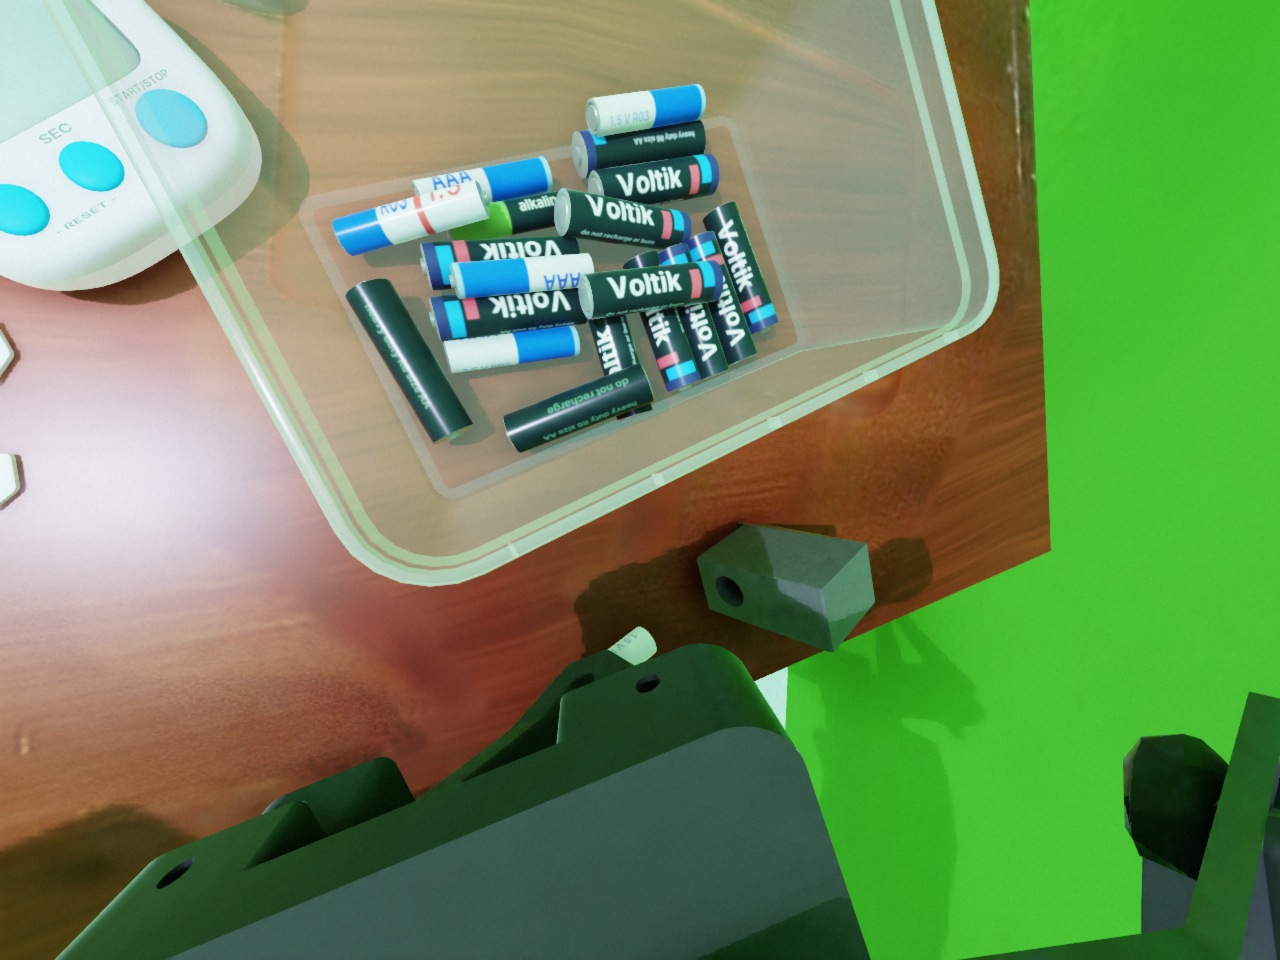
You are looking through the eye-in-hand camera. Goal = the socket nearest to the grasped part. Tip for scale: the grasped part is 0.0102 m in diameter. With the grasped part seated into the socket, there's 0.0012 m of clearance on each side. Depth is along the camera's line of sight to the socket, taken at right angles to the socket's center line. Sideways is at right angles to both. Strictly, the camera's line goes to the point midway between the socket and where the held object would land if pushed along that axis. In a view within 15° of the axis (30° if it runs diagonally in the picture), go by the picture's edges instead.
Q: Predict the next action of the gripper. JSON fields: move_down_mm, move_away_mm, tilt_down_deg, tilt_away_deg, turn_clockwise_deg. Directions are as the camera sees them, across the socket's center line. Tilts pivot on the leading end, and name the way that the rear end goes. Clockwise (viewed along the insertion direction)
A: {"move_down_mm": 5.0, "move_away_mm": -5.7, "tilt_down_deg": 0, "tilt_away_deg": 0, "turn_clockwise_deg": 0}
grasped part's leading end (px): (647, 639)
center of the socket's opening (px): (729, 591)
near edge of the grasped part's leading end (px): (652, 634)
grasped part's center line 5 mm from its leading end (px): (636, 647)
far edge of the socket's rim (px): (721, 597)
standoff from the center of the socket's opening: 35.3 mm
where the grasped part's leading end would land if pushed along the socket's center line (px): (713, 586)
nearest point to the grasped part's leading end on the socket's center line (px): (662, 647)
